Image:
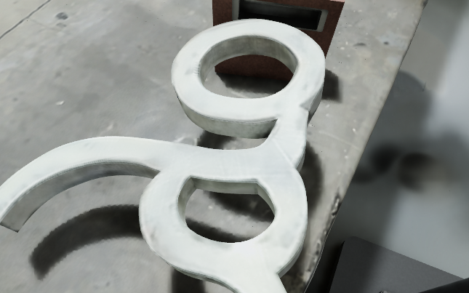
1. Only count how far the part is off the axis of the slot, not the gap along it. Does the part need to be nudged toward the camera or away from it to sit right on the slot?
Away from it

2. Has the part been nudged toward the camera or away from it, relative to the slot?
Toward it

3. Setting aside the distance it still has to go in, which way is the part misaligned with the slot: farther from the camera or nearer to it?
Nearer

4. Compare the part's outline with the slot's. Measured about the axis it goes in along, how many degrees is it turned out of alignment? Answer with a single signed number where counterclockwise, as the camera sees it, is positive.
+10 degrees

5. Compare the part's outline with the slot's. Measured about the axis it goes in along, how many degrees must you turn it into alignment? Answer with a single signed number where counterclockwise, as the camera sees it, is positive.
-10 degrees

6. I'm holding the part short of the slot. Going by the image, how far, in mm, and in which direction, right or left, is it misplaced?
21.4 mm, left
